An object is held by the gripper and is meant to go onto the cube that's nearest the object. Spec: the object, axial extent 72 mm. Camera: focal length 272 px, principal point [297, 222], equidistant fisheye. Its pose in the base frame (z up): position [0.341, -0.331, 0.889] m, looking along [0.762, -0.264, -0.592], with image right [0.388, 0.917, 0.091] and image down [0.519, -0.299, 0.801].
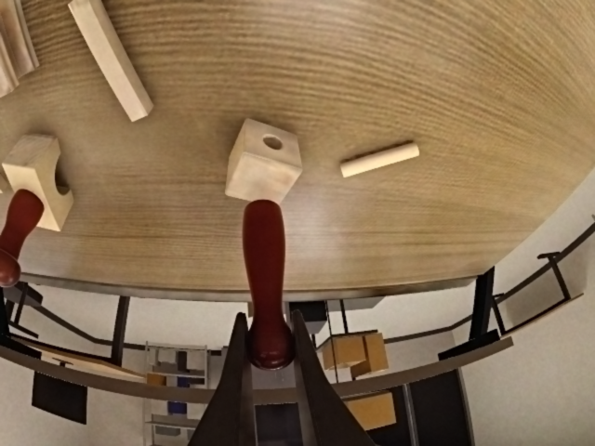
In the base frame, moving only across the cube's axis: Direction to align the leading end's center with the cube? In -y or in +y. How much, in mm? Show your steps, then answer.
Move right ≈ 0.0 mm, along [0.47, 0.88, 0.00]
Move away from the camera ≈ -7.6 mm, along [0.88, -0.47, 0.00]
y: 0.0 × 0.88 + -7.6 × -0.47 = 3.6 mm
Answer: +y, 3.6 mm
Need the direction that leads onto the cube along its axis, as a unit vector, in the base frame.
[0.00, 0.00, -1.00]
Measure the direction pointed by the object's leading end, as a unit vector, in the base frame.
[0.01, -0.02, -1.00]
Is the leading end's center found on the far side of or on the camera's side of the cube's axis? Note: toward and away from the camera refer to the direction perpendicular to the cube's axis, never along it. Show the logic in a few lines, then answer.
Leading end at [262, 211], cube at [262, 183]
Gap along the axis ≈ 10.5 mm
Pushed straight on, it lands at [262, 194]
Its miss has a component of 10.8 px away from the camera
Scale that way ≈ 1.42 px/mm
Offset = 10.8 / 1.42 = 7.6 mm
Answer: Far side
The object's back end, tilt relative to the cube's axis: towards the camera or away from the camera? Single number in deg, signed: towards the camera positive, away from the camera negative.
+1
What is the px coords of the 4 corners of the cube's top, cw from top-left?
[243, 152], [303, 171], [277, 209], [224, 196]
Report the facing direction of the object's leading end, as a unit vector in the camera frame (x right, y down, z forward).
[-0.10, -0.79, 0.60]
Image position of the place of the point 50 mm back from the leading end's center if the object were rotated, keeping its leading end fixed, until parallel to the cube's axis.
[265, 314]
